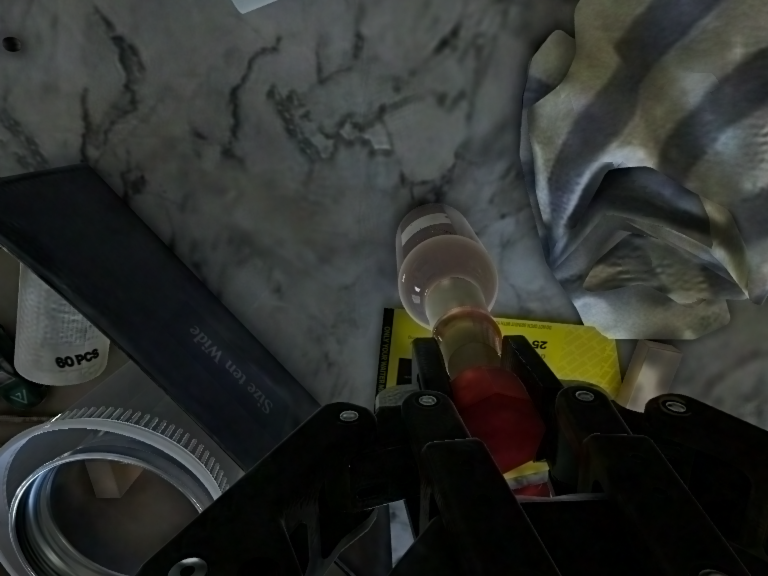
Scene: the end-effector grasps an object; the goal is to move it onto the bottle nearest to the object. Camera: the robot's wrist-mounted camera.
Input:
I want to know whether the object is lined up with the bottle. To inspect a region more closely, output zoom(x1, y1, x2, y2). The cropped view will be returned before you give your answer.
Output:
zoom(360, 260, 570, 470)
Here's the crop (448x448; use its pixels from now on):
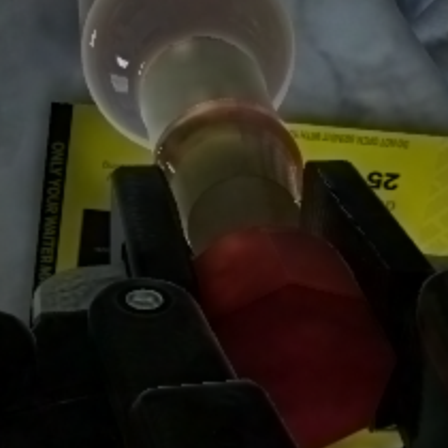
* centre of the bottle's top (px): (244, 227)
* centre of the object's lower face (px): (265, 308)
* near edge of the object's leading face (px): (240, 229)
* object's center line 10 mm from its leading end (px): (284, 351)
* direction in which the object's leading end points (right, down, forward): [-0.05, -0.32, 0.95]
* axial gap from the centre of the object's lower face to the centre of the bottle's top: 34.2 mm
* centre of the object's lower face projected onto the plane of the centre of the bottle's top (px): (228, 191)
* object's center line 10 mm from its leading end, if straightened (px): (279, 352)
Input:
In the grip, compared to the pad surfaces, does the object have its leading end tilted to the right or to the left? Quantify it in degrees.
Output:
0 degrees
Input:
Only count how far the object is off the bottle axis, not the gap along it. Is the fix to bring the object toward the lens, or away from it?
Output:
Away from the lens, 6.8 mm.
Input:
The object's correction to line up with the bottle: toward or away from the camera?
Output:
Away
